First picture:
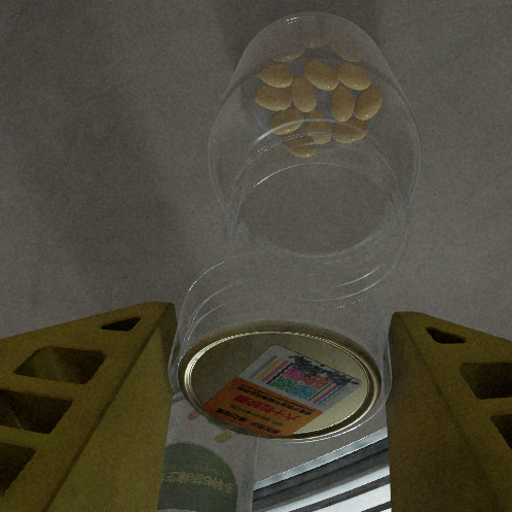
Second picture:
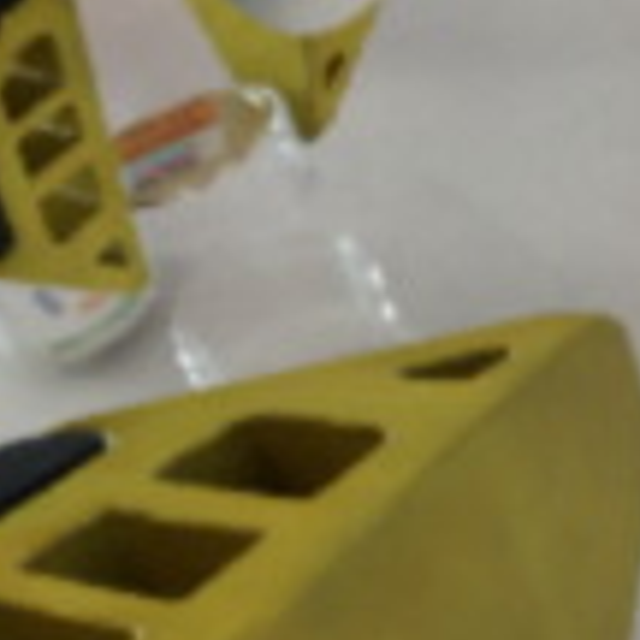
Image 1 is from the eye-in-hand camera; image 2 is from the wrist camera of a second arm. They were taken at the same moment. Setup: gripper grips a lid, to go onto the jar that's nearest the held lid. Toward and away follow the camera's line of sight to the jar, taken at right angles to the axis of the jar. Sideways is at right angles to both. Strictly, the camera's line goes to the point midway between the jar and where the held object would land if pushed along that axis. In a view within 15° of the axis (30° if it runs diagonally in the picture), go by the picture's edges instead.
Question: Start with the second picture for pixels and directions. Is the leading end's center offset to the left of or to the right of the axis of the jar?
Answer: left

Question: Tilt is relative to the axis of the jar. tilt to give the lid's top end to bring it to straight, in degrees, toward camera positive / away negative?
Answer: +5°

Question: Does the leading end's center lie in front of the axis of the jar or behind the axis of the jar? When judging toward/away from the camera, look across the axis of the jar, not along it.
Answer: behind

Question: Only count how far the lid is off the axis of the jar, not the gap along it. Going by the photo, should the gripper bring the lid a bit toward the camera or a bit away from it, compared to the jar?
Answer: A bit toward the camera, 18.1 mm.

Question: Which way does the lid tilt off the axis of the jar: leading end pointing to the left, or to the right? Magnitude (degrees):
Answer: right, 2°

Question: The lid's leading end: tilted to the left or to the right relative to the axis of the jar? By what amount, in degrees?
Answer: right, 2°

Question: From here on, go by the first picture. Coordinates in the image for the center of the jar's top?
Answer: x=316, y=240

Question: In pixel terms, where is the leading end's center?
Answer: x=283, y=327

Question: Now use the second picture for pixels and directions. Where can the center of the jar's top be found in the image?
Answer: x=267, y=289

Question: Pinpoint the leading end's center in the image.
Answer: x=212, y=224

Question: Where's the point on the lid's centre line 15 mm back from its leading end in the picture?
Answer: x=174, y=144

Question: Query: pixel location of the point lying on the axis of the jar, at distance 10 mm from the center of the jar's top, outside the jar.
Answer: x=244, y=236

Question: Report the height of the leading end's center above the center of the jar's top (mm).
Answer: 3.7 mm

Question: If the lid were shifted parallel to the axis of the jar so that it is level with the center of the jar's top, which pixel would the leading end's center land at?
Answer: x=220, y=243

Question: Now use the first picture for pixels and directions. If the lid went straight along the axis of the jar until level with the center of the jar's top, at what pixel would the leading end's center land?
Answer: x=284, y=314

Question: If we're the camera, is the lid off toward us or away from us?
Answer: away from us

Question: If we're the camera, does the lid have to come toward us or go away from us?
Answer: toward us
